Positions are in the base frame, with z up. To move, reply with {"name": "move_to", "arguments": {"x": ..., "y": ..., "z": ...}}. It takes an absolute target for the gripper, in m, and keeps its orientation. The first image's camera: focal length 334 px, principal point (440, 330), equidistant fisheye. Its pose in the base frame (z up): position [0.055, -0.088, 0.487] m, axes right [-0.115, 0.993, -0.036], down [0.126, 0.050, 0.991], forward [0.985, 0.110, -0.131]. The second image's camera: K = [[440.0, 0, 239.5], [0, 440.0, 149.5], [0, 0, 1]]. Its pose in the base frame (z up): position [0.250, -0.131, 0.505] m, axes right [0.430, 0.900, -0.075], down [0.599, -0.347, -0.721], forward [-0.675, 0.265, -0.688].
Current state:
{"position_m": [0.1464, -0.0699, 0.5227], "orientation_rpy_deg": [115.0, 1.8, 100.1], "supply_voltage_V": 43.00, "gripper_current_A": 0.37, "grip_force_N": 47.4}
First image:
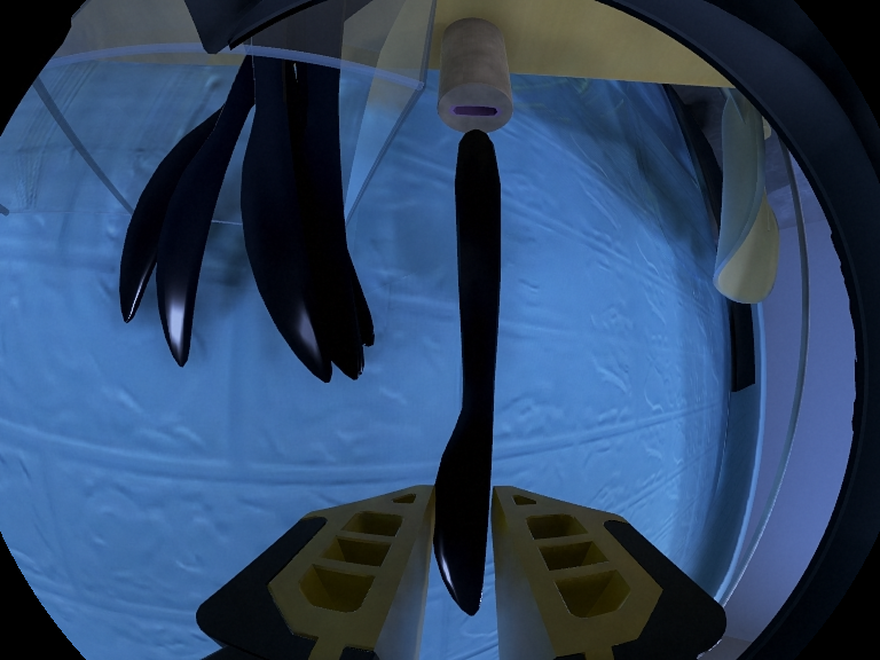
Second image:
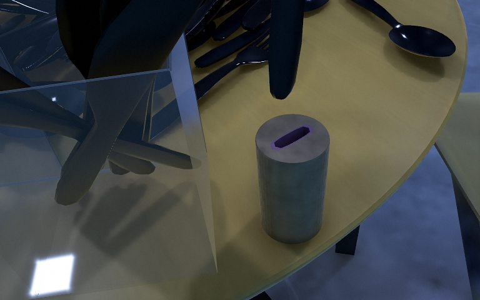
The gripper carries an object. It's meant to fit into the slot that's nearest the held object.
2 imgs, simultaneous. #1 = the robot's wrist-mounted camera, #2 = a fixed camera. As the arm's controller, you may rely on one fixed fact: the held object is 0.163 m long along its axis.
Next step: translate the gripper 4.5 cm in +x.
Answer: {"name": "move_to", "arguments": {"x": 0.1914, "y": -0.0699, "z": 0.5227}}
